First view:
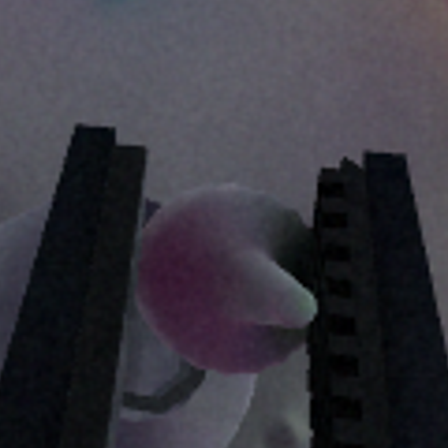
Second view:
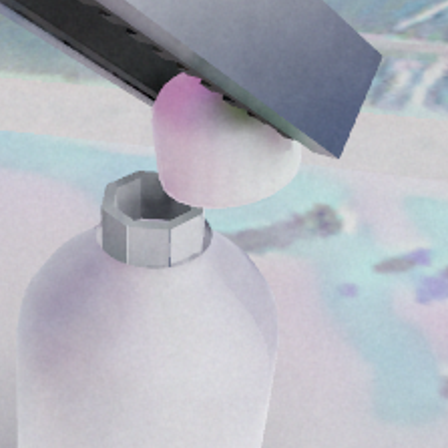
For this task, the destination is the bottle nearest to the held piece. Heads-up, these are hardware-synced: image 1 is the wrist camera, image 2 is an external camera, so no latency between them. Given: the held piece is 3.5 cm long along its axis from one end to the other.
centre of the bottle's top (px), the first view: [147, 345]
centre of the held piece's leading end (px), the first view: [216, 272]
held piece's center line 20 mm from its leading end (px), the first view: [253, 288]
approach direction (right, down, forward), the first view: [-0.18, 0.26, 0.95]
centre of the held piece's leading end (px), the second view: [229, 172]
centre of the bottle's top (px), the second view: [153, 198]
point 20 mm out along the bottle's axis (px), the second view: [154, 47]
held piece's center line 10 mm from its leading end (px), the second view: [220, 101]
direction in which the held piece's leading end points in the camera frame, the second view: [0.17, 0.83, 0.53]
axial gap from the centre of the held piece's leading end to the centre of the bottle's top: 3.1 mm
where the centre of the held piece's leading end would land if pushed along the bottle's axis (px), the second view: [228, 194]
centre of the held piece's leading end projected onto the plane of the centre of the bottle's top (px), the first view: [209, 274]
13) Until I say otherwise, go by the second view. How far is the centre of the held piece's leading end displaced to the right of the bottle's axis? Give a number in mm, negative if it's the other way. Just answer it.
8.9
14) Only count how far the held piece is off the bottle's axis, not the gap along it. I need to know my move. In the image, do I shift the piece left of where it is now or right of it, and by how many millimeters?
Left of it, 8.9 mm
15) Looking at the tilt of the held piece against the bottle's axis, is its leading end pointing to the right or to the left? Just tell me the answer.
right
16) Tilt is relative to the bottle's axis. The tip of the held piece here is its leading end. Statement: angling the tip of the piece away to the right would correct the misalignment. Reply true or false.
false
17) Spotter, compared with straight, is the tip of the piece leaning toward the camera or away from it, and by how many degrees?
Away from the camera, 3°
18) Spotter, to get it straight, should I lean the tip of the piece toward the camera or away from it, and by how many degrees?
Toward the camera, 3°
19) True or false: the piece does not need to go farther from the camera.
True
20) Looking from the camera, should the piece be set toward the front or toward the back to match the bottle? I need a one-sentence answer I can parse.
It should be set toward the front.
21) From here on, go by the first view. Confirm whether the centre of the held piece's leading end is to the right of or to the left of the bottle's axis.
right
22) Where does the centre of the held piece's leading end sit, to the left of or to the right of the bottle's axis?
right
